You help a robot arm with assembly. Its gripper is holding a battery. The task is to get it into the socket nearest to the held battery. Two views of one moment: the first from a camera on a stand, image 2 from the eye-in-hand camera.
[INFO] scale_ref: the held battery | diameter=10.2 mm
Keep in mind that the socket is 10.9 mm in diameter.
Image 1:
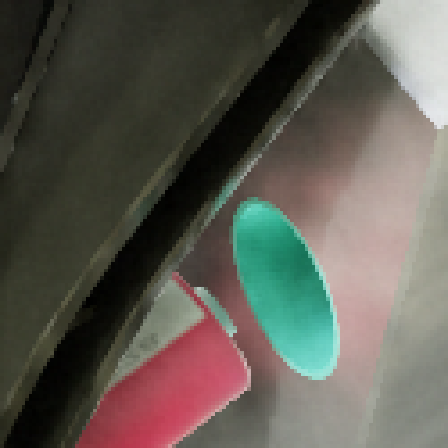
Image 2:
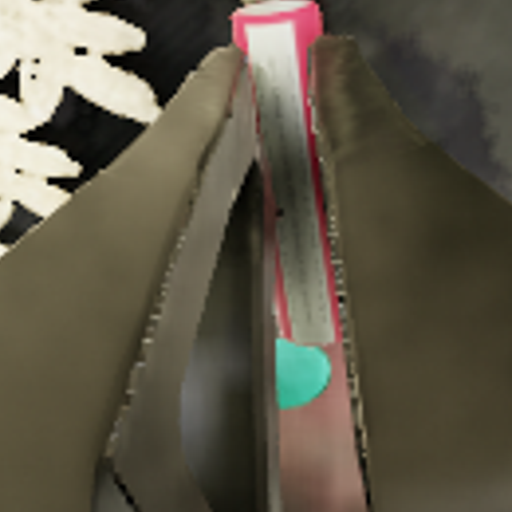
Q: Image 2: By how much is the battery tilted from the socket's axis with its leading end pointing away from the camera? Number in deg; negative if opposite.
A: -20

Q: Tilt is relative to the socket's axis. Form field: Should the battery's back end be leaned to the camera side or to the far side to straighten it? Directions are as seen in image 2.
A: The back end should be leaned 20° to the camera side.

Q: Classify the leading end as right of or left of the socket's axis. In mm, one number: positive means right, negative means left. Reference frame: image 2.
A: 5.2

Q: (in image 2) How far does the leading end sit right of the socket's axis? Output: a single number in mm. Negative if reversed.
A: 5.2

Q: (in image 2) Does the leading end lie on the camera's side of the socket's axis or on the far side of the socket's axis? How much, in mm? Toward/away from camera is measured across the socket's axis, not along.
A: far side, 3.8 mm

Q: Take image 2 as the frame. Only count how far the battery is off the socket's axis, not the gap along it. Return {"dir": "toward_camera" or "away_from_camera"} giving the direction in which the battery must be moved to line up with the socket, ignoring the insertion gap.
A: {"dir": "toward_camera"}

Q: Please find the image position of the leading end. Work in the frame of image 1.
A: (217, 309)

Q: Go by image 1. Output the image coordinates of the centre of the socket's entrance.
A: (284, 289)

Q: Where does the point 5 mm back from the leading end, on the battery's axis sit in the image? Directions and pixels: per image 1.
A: (154, 356)

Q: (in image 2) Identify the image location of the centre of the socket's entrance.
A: (285, 372)

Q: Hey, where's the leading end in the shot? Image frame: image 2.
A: (320, 336)

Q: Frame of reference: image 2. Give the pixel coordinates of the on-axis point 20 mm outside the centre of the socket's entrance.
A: (265, 269)

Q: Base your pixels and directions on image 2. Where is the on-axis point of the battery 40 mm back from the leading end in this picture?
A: (279, 41)

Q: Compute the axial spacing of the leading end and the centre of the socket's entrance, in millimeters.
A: 1.8 mm

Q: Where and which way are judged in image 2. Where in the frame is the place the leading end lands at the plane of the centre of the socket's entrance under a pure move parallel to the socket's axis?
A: (321, 344)

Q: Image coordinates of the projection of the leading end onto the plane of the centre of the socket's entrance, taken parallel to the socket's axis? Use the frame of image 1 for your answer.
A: (242, 298)
